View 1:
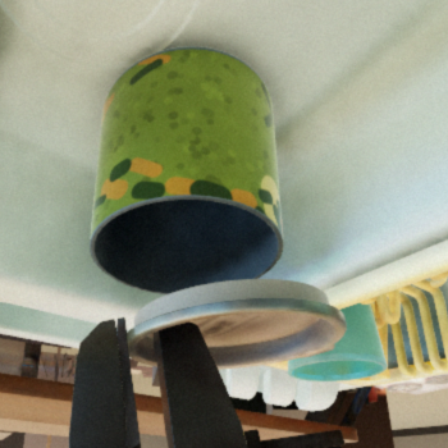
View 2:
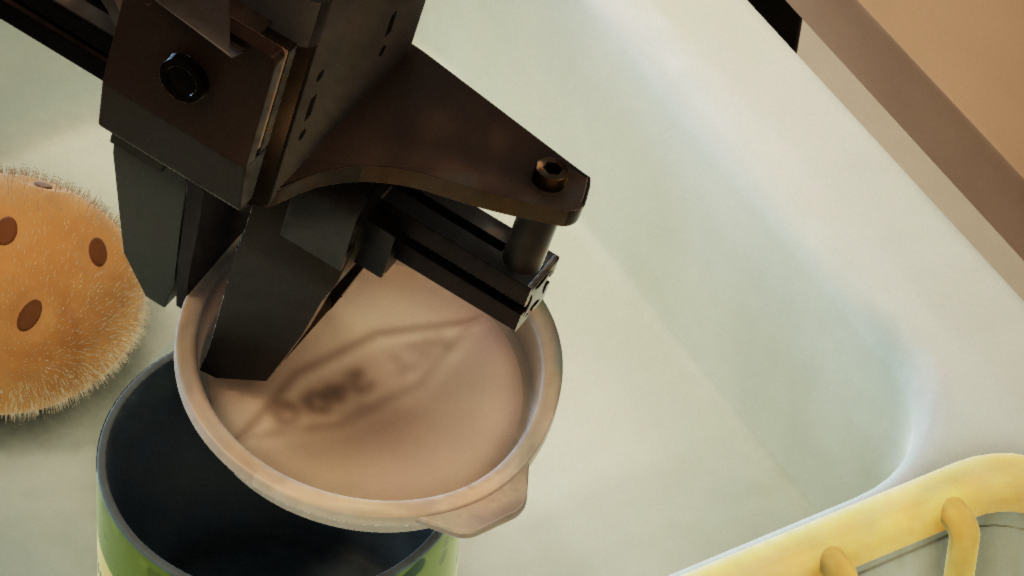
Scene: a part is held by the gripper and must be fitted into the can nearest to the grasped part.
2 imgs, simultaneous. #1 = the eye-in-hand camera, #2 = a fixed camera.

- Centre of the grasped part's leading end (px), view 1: [229, 317]
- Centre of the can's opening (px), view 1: [184, 256]
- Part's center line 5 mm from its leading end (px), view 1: [230, 333]
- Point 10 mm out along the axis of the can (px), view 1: [184, 283]
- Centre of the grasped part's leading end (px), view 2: [365, 390]
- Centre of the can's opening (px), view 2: [281, 459]
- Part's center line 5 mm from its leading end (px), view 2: [367, 372]
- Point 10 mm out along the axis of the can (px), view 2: [283, 420]
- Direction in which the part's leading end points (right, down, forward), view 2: [-0.12, 0.63, 0.76]
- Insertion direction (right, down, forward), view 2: [-0.07, 0.70, 0.72]
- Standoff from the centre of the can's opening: 22.7 mm
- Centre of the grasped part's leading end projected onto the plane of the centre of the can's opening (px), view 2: [359, 480]
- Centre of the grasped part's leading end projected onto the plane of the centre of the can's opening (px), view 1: [227, 253]
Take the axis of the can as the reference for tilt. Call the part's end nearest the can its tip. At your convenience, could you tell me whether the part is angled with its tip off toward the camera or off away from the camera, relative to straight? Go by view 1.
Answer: Toward
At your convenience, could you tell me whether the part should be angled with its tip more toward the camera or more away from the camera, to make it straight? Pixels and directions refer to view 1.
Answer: Away
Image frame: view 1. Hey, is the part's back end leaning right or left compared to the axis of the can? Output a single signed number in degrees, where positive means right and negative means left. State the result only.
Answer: +5
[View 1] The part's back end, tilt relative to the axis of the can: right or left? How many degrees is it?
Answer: Right, 5°
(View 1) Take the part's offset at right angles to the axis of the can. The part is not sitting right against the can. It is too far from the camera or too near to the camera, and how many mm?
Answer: Too near to the camera, by 1.1 mm.
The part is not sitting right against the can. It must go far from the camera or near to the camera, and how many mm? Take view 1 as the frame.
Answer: Far from the camera, by 1.1 mm.
